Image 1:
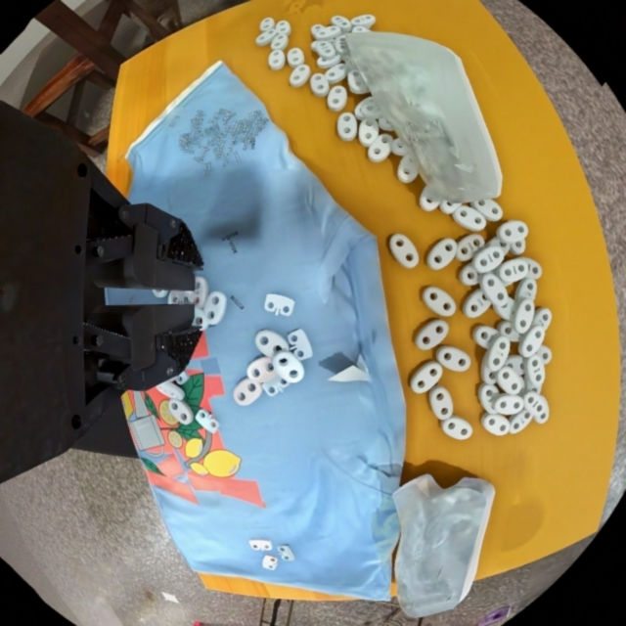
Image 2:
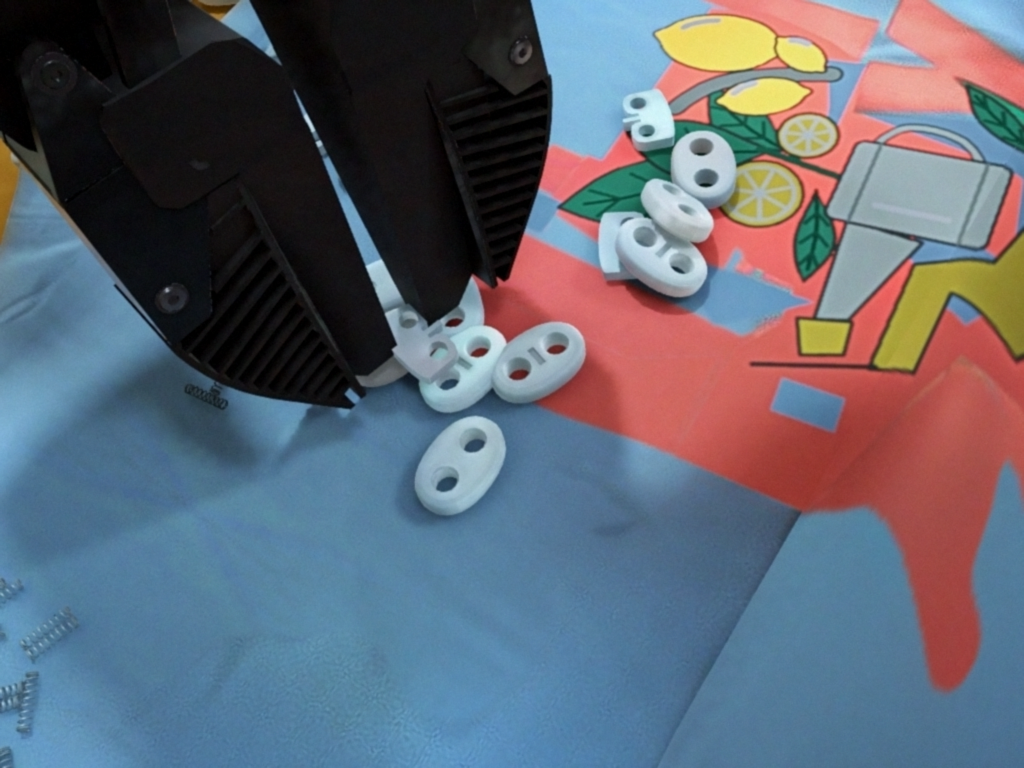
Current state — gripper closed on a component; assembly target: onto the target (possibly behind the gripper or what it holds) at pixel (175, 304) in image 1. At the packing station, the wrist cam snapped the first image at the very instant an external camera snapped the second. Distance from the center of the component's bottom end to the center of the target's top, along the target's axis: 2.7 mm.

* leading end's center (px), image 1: (183, 298)
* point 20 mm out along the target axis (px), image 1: (157, 303)
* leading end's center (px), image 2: (420, 345)
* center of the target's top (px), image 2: (462, 362)
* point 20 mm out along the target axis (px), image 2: (444, 310)
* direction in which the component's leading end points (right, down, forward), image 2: [0.03, 0.43, 0.90]
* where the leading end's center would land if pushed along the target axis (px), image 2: (423, 351)
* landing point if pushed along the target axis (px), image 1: (185, 298)

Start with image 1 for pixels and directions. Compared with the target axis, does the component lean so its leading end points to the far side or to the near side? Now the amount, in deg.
near side, 8°

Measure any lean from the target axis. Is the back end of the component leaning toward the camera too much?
No

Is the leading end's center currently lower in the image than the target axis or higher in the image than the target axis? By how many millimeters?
higher, 4.4 mm

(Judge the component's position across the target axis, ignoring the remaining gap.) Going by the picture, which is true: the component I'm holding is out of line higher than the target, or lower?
higher

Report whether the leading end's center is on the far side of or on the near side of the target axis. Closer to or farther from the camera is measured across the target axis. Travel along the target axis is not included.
near side

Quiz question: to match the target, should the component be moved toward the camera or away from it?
Away from it

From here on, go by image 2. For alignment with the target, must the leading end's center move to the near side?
yes

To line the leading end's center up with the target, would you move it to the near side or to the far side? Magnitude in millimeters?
near side, 6.4 mm
